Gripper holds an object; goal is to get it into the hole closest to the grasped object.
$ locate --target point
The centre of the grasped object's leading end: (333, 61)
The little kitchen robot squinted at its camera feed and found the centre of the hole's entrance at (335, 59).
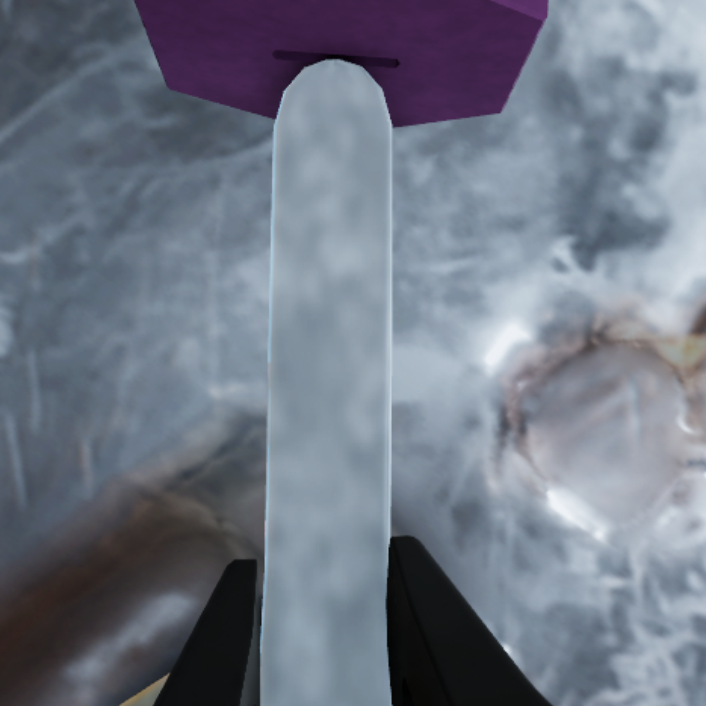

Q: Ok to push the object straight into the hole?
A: Not yet. Swing the object's rear end 4° to the left and 3° nearer to the camera, pivoting on its leading end. Twist it 6° clockwise, as seen from its rear end. Then slide it straight in.
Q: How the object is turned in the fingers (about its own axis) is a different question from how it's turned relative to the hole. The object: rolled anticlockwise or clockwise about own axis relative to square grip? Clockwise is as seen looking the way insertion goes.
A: Anticlockwise
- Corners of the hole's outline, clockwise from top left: (270, 49), (401, 59), (399, 68), (272, 59)
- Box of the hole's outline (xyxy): [270, 49, 401, 68]
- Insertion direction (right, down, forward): [0.07, -0.97, 0.23]
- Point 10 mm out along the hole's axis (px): (330, 129)
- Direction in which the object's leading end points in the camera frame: [0.01, -0.98, 0.18]
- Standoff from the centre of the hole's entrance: 0.06 cm
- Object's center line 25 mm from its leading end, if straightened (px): (318, 243)
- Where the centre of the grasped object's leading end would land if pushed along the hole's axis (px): (333, 57)
